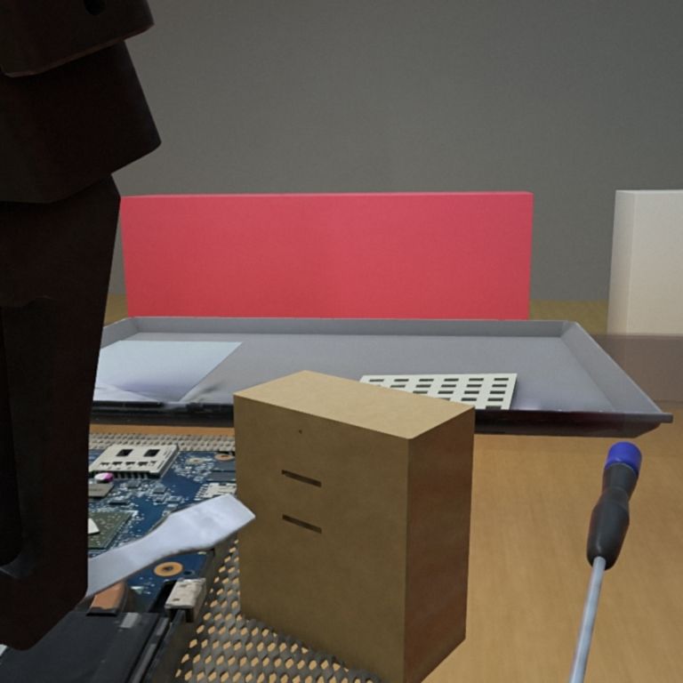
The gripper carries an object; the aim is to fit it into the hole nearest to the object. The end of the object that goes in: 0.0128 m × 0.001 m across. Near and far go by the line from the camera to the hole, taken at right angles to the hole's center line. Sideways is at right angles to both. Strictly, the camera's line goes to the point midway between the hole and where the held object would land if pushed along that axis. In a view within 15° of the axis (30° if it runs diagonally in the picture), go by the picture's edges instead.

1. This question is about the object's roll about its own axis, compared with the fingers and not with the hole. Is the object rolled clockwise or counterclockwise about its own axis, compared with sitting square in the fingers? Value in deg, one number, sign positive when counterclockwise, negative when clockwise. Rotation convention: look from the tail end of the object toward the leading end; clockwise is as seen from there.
-18

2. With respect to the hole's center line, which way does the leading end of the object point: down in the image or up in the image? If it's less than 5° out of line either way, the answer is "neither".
neither

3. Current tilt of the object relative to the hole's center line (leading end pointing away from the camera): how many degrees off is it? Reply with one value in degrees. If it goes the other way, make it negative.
0

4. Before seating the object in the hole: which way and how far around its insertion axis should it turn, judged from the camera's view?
counterclockwise 18°
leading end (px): x=244, y=504
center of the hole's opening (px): x=301, y=478
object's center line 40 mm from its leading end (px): x=100, y=573
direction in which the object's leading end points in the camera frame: [0.61, -0.17, 0.78]
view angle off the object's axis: 50°
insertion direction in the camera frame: [0.61, -0.18, 0.77]
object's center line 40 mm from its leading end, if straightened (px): x=100, y=574
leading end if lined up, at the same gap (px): x=246, y=504
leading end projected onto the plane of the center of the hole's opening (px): x=299, y=478
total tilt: 0°
